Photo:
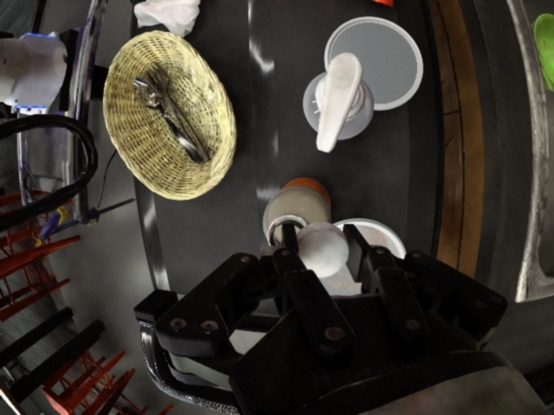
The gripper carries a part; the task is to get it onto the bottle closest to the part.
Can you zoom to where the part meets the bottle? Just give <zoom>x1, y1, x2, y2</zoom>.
<zoom>250, 140, 430, 320</zoom>
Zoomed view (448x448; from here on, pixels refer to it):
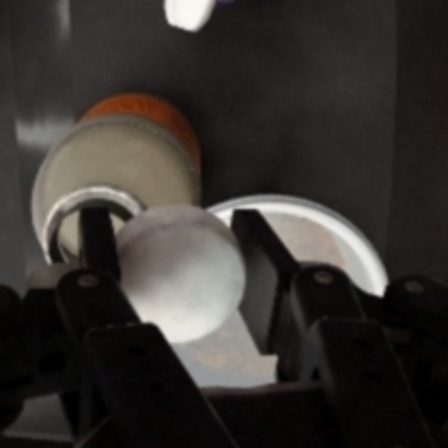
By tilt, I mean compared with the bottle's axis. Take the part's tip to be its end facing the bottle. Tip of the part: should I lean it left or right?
Right.
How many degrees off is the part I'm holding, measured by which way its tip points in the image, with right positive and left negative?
-12°
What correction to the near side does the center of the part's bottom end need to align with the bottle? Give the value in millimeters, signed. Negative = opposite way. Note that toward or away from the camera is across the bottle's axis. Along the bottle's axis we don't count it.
-11.1
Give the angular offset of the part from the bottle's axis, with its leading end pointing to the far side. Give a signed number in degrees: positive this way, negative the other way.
-8
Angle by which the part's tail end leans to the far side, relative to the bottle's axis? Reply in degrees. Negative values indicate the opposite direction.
8
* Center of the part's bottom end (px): [172, 267]
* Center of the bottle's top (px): [99, 244]
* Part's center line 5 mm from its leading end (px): [175, 278]
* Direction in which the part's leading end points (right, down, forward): [0.02, -0.40, 0.92]
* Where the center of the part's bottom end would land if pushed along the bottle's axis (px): [176, 228]
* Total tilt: 14°
